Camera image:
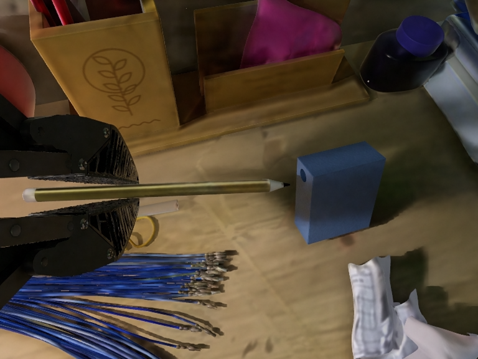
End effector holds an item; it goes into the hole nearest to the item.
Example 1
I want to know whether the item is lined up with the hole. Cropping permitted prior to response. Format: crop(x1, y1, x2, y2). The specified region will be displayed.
crop(240, 130, 340, 230)
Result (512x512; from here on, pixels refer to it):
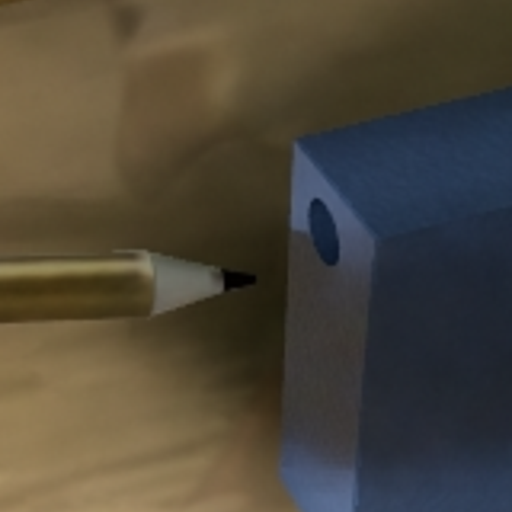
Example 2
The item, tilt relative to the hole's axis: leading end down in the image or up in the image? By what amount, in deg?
Down, 12°
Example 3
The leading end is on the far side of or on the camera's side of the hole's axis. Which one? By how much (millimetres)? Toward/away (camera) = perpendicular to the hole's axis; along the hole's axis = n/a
Camera's side, 4.4 mm
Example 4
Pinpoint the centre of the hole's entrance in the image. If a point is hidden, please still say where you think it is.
x=323, y=232
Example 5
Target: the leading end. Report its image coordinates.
x=257, y=279
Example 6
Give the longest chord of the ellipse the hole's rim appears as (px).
71 px
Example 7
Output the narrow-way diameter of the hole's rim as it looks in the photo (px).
26 px
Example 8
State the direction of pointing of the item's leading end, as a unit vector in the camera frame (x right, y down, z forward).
[0.99, -0.04, 0.11]
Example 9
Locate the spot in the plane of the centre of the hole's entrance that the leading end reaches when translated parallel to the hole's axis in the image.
x=343, y=257
